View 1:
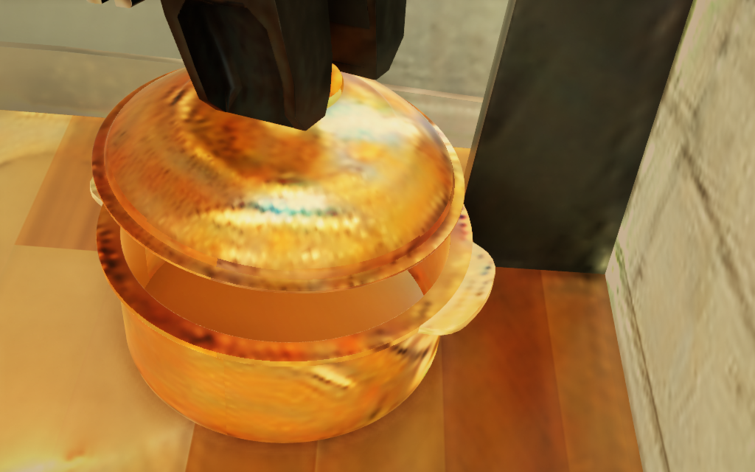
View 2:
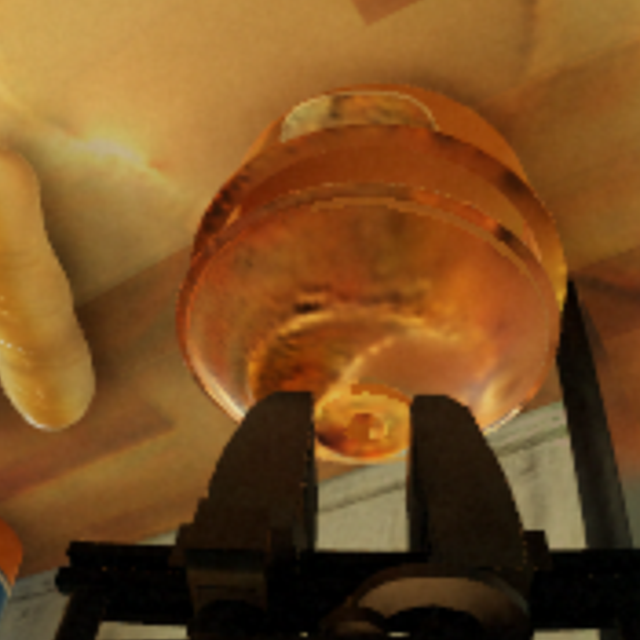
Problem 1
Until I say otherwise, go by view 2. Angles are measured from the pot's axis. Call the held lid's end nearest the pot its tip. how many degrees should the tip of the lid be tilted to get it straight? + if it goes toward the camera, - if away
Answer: -4°
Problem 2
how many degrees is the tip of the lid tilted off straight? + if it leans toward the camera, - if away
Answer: +4°
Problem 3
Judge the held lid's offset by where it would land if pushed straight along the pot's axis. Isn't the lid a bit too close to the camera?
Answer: Yes
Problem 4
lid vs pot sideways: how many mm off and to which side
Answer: 1 mm, left
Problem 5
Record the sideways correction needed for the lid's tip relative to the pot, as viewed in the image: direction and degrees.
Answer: Right, 2°
